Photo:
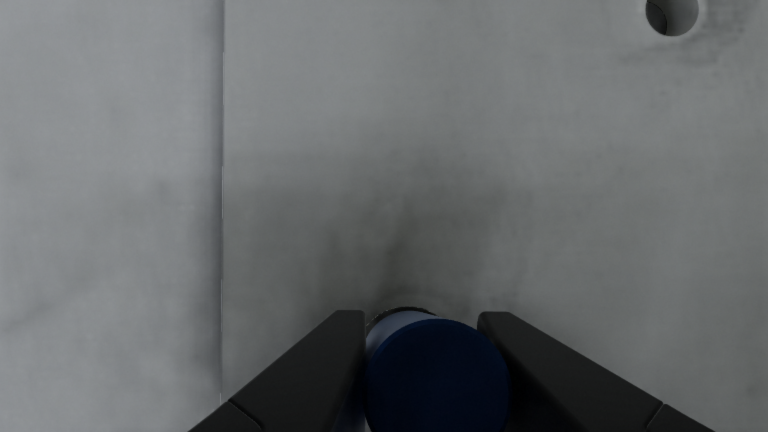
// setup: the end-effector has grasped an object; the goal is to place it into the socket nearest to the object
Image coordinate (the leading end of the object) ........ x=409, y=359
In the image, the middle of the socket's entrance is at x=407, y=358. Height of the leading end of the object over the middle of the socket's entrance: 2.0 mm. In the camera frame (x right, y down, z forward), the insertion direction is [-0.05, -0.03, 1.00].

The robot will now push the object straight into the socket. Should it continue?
No. Tilt the object's back end 7° down in the image, pivoting on its leading end. Then push it straight in.

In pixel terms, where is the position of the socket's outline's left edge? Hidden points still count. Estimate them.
x=355, y=358

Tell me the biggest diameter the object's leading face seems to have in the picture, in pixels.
98 px

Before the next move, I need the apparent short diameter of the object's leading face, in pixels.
96 px

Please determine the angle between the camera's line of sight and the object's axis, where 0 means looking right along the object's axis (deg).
6°

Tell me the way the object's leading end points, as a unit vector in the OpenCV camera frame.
[-0.03, 0.10, 0.99]

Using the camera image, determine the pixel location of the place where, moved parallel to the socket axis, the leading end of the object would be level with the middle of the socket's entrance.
x=408, y=356

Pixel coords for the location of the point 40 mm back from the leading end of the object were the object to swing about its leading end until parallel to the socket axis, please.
x=436, y=429
